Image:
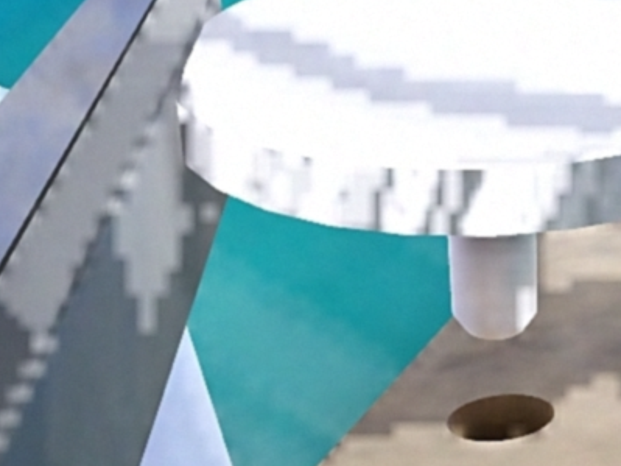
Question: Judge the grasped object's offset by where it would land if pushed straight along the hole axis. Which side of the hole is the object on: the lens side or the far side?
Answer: the far side
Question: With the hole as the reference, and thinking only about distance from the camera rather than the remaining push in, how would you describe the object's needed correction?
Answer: Closer to the camera
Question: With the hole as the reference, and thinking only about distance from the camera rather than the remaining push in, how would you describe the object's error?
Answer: Further from the camera than the target
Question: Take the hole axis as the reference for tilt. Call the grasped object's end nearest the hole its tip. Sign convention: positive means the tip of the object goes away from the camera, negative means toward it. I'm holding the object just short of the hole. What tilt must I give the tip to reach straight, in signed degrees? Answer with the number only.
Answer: -7
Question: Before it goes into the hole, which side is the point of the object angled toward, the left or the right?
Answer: It's angled toward the left.
